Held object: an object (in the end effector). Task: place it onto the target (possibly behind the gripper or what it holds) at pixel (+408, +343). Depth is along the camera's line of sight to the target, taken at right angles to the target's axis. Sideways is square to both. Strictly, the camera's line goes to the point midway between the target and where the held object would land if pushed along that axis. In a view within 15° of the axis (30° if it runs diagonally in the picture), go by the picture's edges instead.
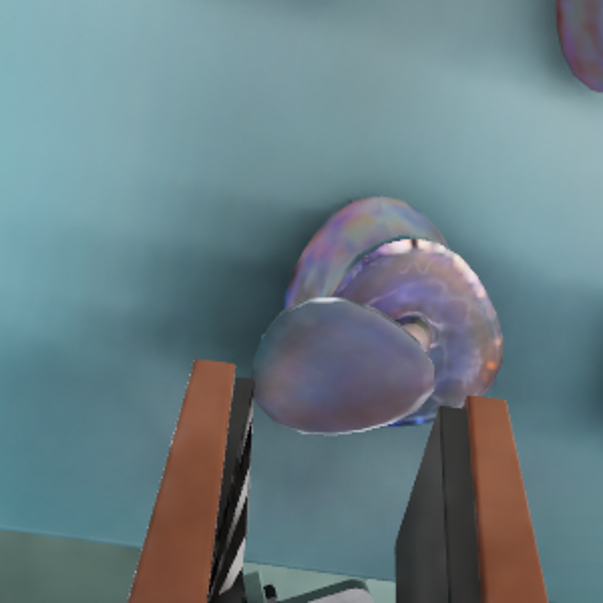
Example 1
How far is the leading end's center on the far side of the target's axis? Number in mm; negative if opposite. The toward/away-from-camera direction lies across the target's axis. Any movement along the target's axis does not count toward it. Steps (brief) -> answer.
Leading end at (339, 367), target at (408, 343)
Gap along the axis ≈ 6.1 mm
Pushed straight on, it lands at (330, 348)
Its miss has a component of 33.1 px toward the camera
Scale that way ≈ 8.07 px/mm
Offset = 33.1 / 8.07 = 4.1 mm
Answer: -4.1
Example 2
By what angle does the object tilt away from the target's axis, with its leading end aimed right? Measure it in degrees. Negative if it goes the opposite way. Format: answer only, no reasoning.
19
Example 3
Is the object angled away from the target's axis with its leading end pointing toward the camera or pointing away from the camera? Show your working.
Leading end at (339, 367)
10 mm back along its center line: (337, 434)
If it were straight, that would be at (355, 403)
The difference has a component of 23.3 px away from the camera
At about 8.84 px/mm, that's 23.3 / 8.84 = 2.6 mm
Its tail end leans asin(2.6 / 10) = 15° that way, so its leading end points toward the camera
Answer: toward
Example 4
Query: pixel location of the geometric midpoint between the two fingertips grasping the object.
(333, 466)
